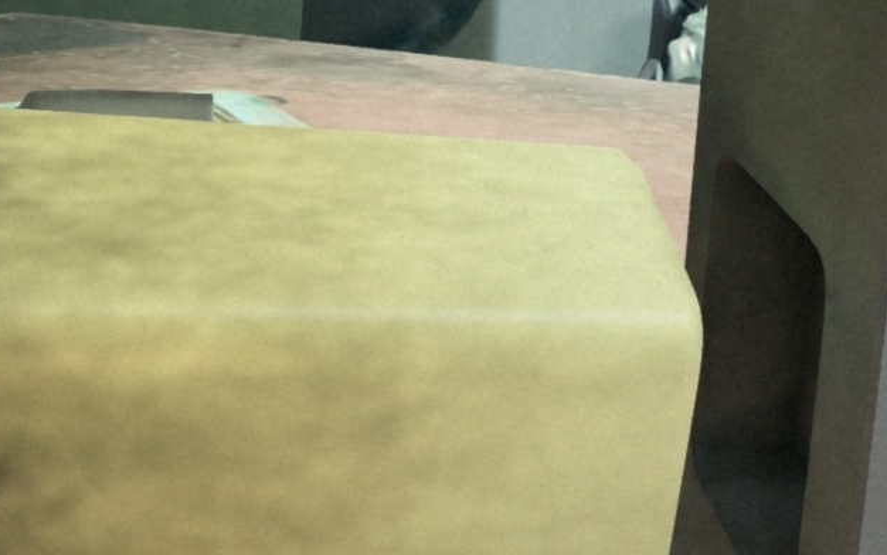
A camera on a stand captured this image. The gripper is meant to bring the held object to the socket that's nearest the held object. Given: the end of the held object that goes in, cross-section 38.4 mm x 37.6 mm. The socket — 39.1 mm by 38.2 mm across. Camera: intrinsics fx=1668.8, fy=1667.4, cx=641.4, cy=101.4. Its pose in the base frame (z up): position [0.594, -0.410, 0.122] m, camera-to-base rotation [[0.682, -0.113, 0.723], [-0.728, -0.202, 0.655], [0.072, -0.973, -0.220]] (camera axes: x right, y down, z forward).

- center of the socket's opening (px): (749, 374)
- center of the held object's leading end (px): (648, 384)
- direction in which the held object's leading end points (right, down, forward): [0.97, 0.04, 0.23]
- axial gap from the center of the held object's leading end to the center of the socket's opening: 1.2 cm
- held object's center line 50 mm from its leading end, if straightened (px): (120, 396)
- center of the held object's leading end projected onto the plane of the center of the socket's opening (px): (760, 382)
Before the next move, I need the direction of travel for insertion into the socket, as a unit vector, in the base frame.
[0.83, -0.56, 0.00]
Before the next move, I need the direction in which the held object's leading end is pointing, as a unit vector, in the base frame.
[0.82, -0.57, -0.02]
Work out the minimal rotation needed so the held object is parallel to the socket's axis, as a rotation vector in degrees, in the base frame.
[-1, -1, 1]
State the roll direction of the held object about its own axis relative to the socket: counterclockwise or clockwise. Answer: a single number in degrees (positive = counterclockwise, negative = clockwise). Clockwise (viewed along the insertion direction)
-9
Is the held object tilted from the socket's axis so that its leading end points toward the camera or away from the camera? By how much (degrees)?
0 degrees
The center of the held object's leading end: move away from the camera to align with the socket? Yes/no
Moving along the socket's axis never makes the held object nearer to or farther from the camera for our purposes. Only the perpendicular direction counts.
yes
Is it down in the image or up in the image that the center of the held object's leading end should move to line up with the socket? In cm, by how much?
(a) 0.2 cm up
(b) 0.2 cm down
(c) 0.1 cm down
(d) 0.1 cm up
d
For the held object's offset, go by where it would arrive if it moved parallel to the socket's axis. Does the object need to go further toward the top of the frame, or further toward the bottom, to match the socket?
Further toward the top
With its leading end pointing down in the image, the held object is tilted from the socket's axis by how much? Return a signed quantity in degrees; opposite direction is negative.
1
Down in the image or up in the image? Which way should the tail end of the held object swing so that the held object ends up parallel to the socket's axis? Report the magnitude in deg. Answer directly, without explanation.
down, 1 degree
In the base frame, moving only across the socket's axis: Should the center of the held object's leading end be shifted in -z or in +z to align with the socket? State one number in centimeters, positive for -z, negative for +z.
0.1
